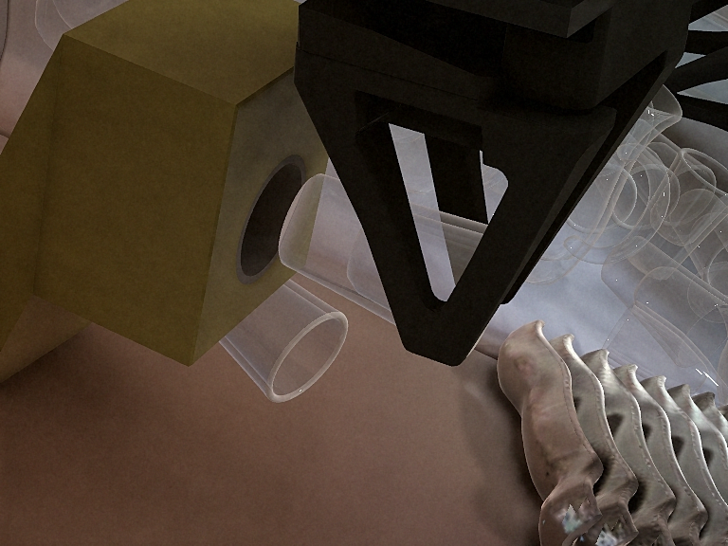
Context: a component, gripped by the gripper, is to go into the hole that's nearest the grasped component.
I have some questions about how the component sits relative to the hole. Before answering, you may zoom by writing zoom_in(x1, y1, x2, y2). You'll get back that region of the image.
zoom_in(180, 10, 540, 370)
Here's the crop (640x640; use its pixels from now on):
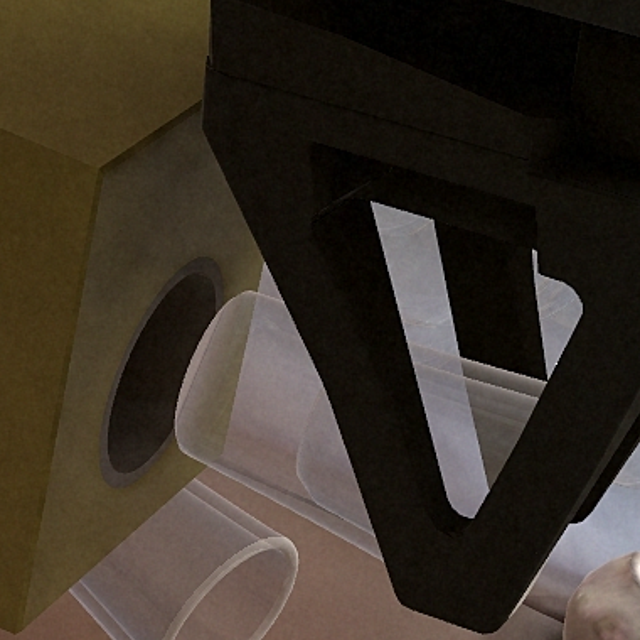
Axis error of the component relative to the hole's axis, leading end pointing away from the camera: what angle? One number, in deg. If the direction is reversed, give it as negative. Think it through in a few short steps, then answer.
Leading end at (213, 370)
30 mm back along its center line: (407, 452)
If it were straight, that would be at (405, 452)
The difference has a component of 1.2 px away from the camera
At about 1.86 px/mm, that's 1.2 / 1.86 = 0.6 mm
Its back end leans asin(0.6 / 30) = 1° that way, so its leading end points towards the camera
So: -1
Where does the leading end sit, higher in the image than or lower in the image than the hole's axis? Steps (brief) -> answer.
Leading end at (213, 370), hole at (162, 373)
Gap along the axis ≈ 6.6 mm
Pushed straight in, it lands at (172, 352)
Its miss has a component of 23.2 px up in the image
Scale that way ≈ 7.19 px/mm
Offset = 23.2 / 7.19 = 3.2 mm
So: higher
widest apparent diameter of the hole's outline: 216 px
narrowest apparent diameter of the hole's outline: 72 px
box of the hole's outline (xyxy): [107, 271, 215, 473]
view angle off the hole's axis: 71 deg
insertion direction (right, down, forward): [-0.88, -0.38, 0.27]
